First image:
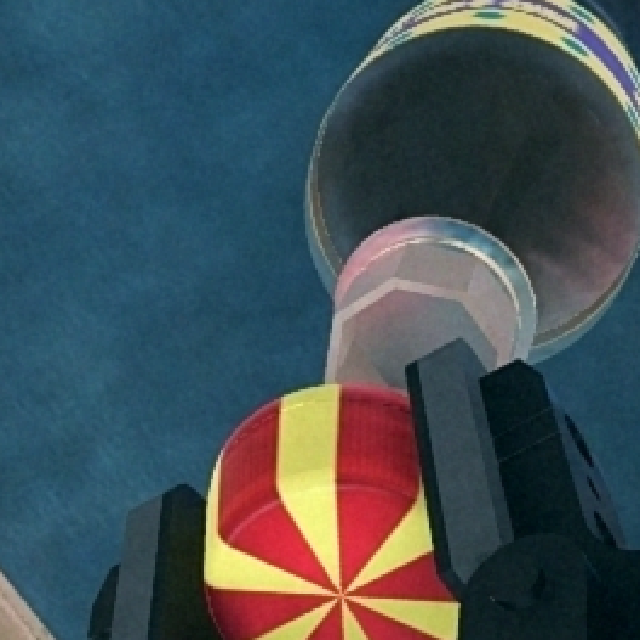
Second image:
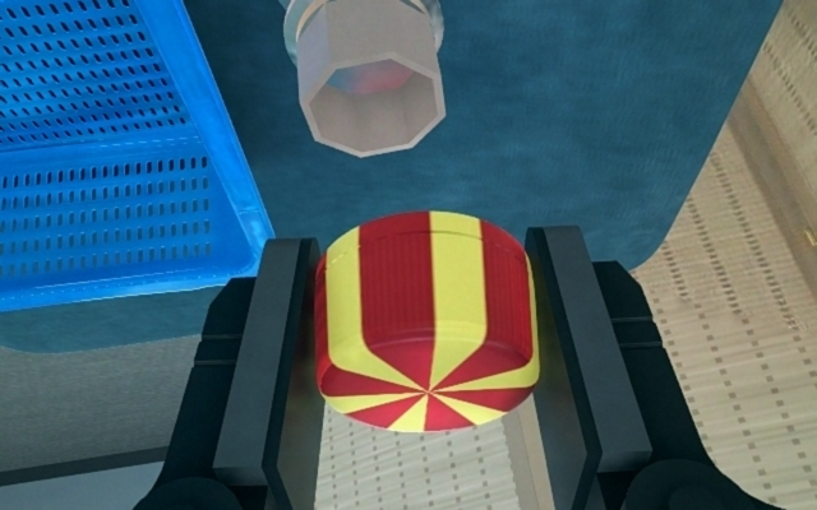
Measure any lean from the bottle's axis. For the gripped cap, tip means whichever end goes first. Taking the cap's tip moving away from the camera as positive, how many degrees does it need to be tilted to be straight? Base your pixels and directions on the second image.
-8°
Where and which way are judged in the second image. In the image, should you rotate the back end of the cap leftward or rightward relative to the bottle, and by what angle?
Rightward, 5°
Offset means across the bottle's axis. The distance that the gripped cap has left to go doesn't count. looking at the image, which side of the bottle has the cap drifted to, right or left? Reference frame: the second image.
right
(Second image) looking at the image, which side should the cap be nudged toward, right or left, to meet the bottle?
left
